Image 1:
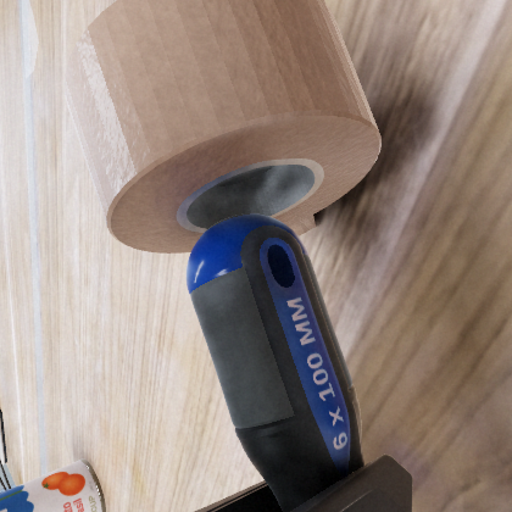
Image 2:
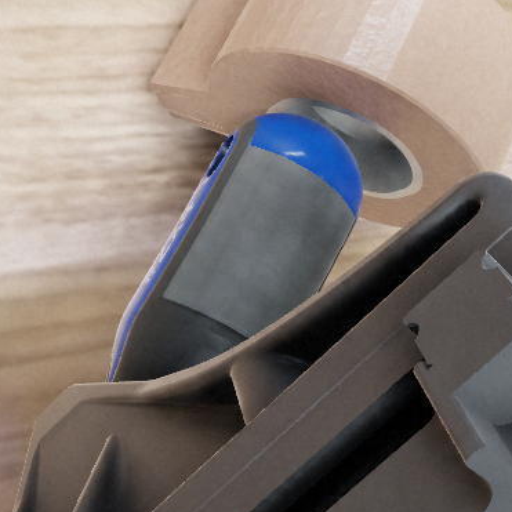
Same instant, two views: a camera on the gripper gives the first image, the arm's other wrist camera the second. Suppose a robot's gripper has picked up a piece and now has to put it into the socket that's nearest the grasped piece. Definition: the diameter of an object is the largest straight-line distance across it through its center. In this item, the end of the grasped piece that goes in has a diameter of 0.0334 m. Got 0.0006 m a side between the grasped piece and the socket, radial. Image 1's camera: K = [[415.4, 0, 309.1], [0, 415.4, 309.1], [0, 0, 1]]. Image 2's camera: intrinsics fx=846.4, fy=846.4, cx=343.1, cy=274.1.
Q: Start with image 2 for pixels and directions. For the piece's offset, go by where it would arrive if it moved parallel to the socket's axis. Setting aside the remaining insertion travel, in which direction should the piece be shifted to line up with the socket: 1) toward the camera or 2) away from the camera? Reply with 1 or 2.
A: 2
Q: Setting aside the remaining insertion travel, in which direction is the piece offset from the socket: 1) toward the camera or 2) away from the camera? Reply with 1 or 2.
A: 1
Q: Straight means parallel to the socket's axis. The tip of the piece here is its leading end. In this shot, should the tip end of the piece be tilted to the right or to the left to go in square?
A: It should be tilted to the left.
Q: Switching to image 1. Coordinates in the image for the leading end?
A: (232, 222)
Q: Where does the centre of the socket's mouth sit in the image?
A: (252, 200)
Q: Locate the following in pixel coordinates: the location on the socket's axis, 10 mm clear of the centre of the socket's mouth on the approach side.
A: (265, 235)
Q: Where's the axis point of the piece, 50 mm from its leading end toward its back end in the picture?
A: (291, 395)
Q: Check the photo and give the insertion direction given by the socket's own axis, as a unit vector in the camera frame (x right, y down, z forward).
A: [-0.34, -0.94, 0.08]
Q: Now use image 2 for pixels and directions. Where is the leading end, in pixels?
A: (316, 132)
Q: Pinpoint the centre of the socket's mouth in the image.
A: (343, 151)
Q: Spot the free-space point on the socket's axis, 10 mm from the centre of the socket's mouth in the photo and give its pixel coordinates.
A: (326, 187)
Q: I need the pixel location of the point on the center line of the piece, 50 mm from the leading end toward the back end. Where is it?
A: (213, 325)
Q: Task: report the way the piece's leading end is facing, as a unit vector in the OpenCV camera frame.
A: [0.42, -0.85, 0.31]
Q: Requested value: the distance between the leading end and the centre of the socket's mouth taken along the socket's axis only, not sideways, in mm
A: 1.6 mm
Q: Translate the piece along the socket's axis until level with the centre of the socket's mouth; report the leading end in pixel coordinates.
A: (319, 127)
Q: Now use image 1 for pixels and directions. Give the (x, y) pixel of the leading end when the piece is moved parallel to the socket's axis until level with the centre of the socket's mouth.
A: (230, 216)
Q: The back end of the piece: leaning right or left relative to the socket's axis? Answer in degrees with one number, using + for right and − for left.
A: -1
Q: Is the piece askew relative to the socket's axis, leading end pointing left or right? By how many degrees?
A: Right, 1 degree
